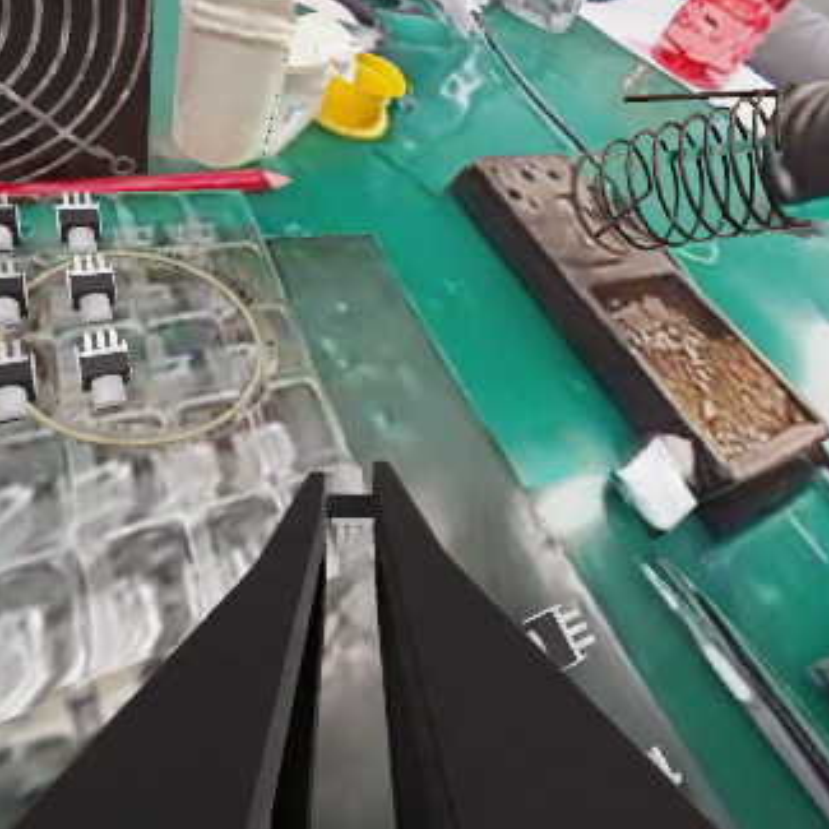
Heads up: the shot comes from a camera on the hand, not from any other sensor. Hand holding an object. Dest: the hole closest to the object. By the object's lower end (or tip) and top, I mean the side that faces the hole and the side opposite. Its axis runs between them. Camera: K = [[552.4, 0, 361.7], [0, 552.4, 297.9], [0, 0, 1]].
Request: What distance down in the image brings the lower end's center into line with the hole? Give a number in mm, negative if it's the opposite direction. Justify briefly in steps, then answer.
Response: Lower end at (343, 515), hole at (330, 510)
Gap along the axis ≈ 2.7 mm
Pushed straight in, it lands at (339, 519)
Its miss has a component of 8.7 px down in the image
Scale that way ≈ 4.59 px/mm
Offset = 8.7 / 4.59 = 1.9 mm
Final answer: -1.9
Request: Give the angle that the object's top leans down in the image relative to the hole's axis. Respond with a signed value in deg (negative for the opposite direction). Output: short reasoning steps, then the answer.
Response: Lower end at (343, 515)
10 mm back along its center line: (354, 505)
If it were straight, that would be at (356, 496)
The difference has a component of 9.1 px down in the image
At about 4.91 px/mm, that's 9.1 / 4.91 = 1.9 mm
Its top leans asin(1.9 / 10) = 11° that way, so its lower end points up in the image
Final answer: +11
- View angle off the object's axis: 17°
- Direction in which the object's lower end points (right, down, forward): [-0.25, 0.52, 0.82]
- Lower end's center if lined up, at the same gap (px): (333, 505)
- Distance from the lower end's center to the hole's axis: 2.9 mm
